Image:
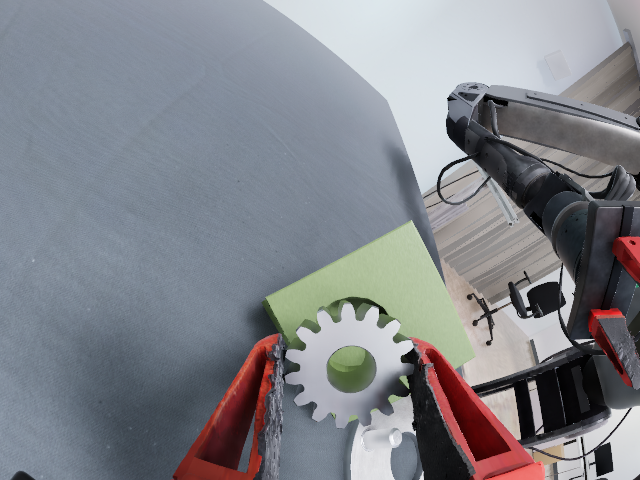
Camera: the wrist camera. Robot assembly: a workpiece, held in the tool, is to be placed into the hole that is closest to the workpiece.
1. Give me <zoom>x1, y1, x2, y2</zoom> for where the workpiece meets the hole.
<zoom>230, 220, 430, 420</zoom>
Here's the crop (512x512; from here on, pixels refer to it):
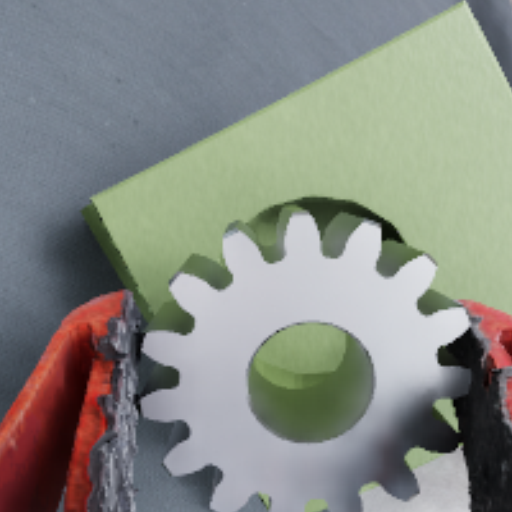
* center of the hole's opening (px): [316, 302]
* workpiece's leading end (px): [297, 341]
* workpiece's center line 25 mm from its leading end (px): [310, 382]
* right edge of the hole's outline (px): [424, 293]
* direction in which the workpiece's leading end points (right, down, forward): [0.02, 0.18, 0.98]
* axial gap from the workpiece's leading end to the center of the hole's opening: 36.3 mm
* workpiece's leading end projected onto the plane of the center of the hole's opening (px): [297, 283]
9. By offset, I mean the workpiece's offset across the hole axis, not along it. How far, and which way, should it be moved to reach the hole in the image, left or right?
3.7 mm right
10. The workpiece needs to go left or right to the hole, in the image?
Right
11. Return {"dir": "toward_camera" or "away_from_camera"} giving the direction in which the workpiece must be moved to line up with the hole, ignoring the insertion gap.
{"dir": "away_from_camera"}
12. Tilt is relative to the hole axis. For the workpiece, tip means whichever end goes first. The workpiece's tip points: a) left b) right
a
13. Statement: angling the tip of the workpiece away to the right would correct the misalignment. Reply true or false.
true
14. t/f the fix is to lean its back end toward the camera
false
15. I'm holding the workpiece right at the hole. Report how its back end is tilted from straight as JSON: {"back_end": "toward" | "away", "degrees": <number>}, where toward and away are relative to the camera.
{"back_end": "toward", "degrees": 6.9}
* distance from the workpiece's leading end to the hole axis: 5.6 mm
